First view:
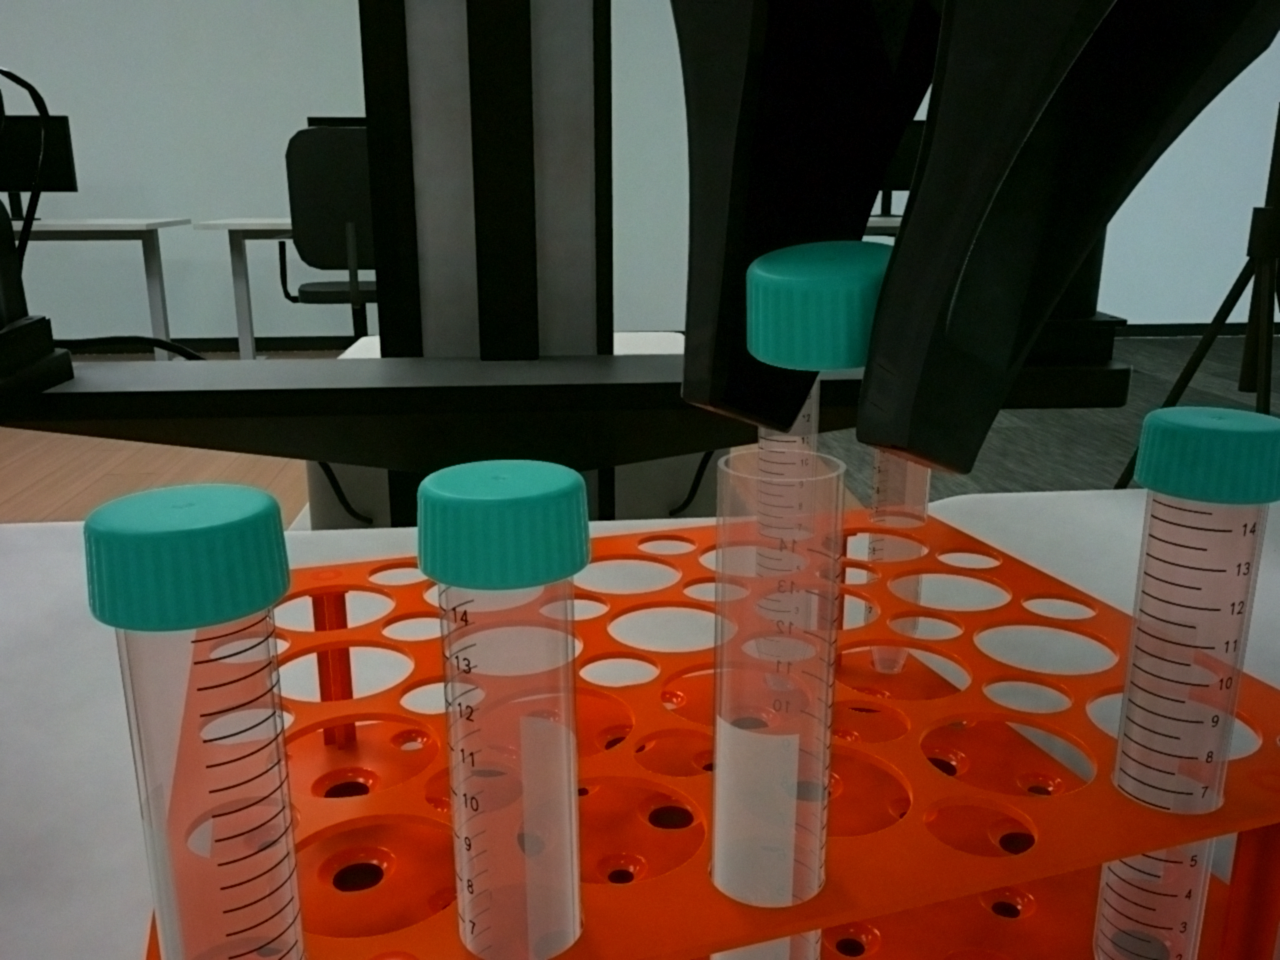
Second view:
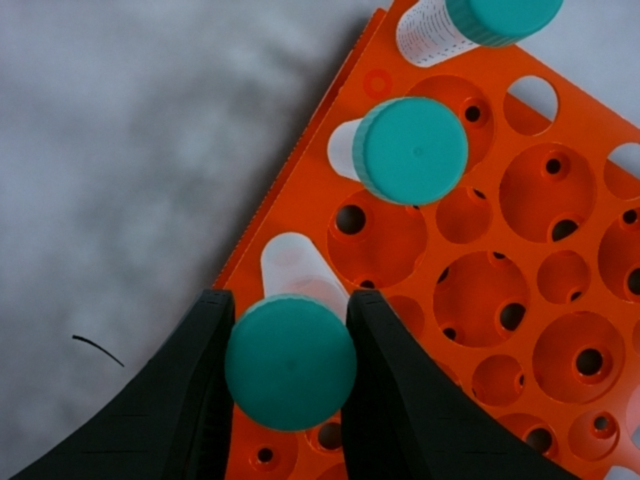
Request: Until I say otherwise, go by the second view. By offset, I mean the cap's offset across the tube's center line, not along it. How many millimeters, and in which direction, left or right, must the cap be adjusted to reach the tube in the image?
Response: 6 mm, right
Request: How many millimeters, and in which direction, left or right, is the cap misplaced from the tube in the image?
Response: 6 mm, left
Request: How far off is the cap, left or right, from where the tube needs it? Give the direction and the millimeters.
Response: 6 mm left
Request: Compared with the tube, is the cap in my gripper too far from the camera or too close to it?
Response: It's too far from the camera.
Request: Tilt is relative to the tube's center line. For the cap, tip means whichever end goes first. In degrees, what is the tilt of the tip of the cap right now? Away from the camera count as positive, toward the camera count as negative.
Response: +11.3°
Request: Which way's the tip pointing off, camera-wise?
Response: Away from the camera.
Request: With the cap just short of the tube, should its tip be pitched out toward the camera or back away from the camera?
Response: Out toward the camera
